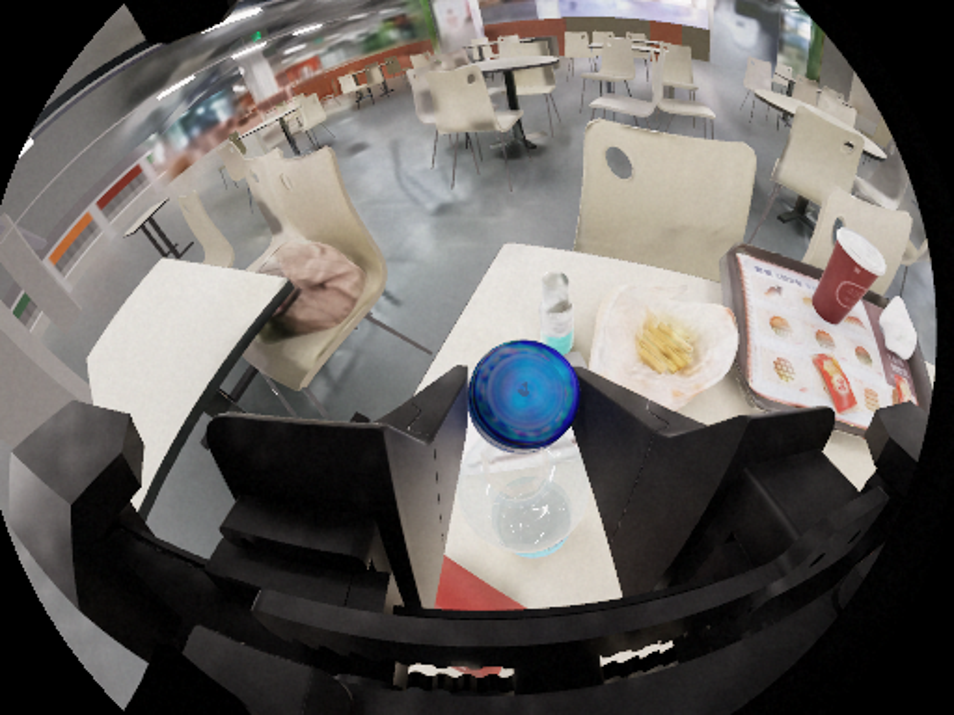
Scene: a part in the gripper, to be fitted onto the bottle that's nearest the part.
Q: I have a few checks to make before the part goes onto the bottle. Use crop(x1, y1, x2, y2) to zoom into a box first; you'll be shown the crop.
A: crop(450, 320, 650, 520)
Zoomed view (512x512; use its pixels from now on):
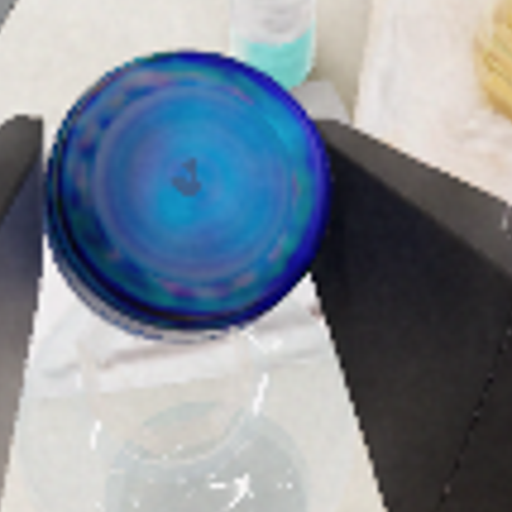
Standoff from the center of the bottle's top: 33.0 mm
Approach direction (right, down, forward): [0.19, 0.56, 0.80]
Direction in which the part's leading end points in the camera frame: [-0.01, 0.34, 0.94]
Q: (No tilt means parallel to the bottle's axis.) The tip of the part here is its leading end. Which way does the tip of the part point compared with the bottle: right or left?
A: Left
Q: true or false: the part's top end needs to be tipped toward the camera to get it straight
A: false
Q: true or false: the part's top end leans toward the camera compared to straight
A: true
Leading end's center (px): (176, 212)
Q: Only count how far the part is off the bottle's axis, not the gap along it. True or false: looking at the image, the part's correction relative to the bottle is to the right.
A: False
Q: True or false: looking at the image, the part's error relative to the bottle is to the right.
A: True
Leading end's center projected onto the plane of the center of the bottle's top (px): (194, 308)
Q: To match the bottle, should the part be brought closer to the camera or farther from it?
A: Closer
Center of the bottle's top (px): (162, 352)
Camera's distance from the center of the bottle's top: 13.7 cm
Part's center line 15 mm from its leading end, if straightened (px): (163, 149)
